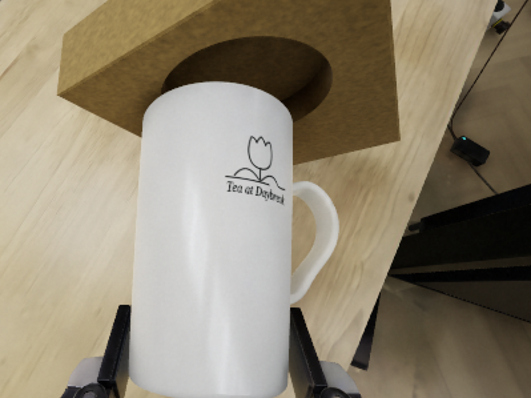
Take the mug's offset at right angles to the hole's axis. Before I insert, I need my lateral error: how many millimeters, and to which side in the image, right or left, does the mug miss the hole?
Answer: 16.1 mm, left
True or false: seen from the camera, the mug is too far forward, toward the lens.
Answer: False
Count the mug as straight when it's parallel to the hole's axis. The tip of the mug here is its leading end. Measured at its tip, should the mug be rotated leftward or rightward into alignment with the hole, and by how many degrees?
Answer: Leftward, 4°
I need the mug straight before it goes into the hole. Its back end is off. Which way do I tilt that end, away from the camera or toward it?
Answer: Away from the camera.
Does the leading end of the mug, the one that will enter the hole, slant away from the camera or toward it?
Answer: away
